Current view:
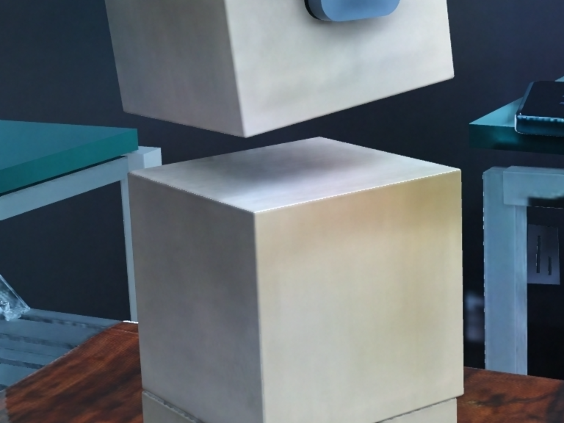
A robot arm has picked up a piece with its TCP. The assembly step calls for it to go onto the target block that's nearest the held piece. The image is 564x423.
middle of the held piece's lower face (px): [284, 95]
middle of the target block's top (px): [290, 170]
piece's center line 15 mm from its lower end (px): [276, 35]
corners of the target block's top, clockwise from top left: [124, 171], [320, 135], [463, 168], [253, 212]
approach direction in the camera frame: [0.04, 0.97, 0.24]
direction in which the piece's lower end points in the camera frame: [0.14, 0.95, 0.27]
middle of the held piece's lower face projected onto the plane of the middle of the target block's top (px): [287, 167]

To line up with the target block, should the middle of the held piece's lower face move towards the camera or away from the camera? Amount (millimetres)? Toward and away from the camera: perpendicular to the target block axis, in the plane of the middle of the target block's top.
3.7 mm towards

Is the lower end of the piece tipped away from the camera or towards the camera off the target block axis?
away

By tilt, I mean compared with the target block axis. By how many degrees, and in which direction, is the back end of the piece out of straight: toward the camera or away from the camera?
2°, toward the camera

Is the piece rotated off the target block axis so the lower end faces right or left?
right

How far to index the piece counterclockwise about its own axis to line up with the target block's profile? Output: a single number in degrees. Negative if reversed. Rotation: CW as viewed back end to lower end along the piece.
1

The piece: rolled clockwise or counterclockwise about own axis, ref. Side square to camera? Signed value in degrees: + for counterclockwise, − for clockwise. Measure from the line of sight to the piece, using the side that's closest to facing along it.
32
